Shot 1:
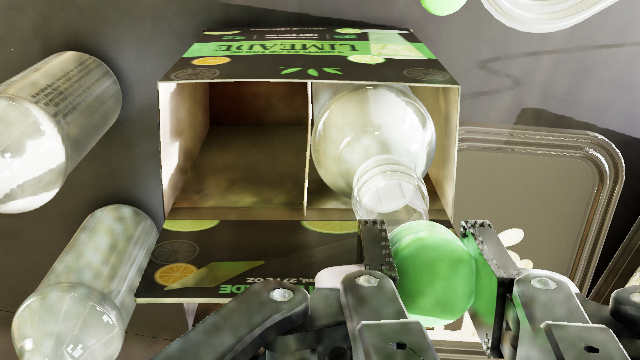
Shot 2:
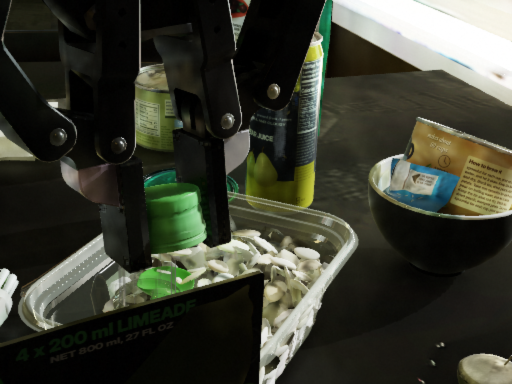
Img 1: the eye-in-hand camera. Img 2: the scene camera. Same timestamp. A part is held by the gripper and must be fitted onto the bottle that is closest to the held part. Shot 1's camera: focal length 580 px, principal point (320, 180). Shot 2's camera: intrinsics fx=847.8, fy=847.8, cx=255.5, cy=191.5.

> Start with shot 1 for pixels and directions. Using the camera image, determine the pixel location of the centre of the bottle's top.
(398, 228)

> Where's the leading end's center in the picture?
(420, 262)

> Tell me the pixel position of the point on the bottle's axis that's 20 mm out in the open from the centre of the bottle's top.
(409, 265)

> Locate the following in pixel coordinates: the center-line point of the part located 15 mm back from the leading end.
(429, 279)

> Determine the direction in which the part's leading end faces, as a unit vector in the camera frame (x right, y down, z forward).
[0.01, -0.17, 0.99]

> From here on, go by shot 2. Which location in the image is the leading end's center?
(169, 242)

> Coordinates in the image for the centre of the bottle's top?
(147, 263)

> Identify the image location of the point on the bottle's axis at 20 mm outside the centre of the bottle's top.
(146, 210)

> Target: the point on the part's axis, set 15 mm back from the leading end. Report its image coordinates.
(162, 199)

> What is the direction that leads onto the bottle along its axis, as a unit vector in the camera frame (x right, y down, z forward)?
[-0.04, 0.91, 0.42]

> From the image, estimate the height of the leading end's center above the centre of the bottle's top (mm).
9 mm

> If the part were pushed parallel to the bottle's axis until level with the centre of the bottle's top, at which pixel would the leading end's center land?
(169, 266)

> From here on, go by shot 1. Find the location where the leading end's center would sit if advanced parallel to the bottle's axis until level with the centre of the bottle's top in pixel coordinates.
(414, 245)

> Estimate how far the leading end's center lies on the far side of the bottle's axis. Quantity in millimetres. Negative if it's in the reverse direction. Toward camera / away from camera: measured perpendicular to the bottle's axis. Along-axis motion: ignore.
7

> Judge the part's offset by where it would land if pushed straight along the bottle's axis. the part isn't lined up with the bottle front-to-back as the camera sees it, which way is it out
back, away from the camera

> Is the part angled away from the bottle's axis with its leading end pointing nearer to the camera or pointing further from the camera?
Further

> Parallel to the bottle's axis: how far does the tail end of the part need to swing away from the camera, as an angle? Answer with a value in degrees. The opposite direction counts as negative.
15

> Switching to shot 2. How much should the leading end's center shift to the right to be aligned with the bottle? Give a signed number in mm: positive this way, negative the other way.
-8

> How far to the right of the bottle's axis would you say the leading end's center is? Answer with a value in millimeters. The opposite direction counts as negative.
8

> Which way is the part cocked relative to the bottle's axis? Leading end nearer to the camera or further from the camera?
Nearer

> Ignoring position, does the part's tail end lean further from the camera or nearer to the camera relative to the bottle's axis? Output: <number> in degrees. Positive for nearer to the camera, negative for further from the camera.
-13

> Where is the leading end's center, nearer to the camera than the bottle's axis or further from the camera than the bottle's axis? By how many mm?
Nearer, 3 mm

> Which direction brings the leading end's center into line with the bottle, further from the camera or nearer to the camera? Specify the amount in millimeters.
Further, 3 mm
